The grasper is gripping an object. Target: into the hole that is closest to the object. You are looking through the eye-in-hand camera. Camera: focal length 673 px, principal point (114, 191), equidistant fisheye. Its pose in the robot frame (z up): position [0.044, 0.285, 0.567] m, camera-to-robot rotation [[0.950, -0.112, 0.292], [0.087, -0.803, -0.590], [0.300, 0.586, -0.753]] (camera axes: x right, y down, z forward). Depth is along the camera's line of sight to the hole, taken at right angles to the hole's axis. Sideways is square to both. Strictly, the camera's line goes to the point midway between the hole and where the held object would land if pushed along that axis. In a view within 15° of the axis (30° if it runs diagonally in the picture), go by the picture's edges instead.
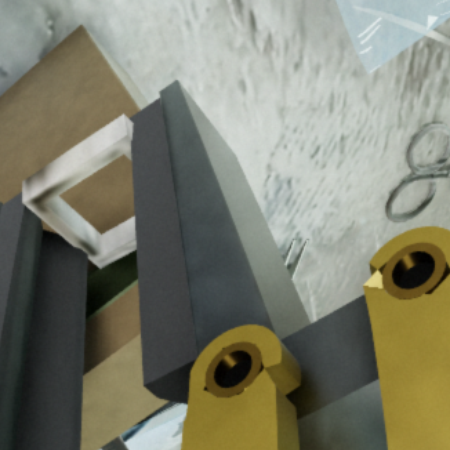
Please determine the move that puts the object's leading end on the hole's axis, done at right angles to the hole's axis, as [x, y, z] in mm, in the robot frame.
[-9.6, -8.9, 3.6]
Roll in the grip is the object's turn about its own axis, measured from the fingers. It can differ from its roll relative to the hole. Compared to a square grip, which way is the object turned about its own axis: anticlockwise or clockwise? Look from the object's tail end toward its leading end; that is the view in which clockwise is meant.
Clockwise
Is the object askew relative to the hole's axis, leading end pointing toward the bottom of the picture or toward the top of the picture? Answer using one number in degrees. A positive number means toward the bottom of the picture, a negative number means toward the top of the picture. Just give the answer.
-1
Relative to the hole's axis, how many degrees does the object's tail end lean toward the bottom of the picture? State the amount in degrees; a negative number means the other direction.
+1
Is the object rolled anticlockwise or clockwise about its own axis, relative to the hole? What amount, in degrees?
15° clockwise
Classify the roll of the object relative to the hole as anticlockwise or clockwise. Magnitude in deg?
15° clockwise
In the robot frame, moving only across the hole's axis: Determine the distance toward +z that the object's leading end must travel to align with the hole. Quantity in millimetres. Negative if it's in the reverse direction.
+4
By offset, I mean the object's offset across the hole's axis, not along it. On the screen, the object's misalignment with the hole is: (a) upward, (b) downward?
(a) upward
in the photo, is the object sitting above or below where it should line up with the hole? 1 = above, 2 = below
1
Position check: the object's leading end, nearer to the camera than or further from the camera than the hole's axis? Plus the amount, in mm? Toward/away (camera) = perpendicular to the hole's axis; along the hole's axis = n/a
1 mm nearer
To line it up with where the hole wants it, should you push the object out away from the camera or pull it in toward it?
Push out
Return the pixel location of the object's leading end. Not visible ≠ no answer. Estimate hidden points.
(149, 231)
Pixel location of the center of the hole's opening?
(110, 279)
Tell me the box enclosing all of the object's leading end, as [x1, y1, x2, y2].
[98, 191, 206, 268]
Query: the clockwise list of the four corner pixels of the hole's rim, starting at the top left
(51, 306), (159, 220), (175, 249), (61, 337)
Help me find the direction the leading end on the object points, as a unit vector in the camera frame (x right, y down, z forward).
[0.60, 0.51, 0.62]
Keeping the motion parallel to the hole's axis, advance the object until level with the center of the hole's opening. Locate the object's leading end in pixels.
(150, 232)
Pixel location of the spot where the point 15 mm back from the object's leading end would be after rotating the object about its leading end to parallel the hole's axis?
(109, 195)
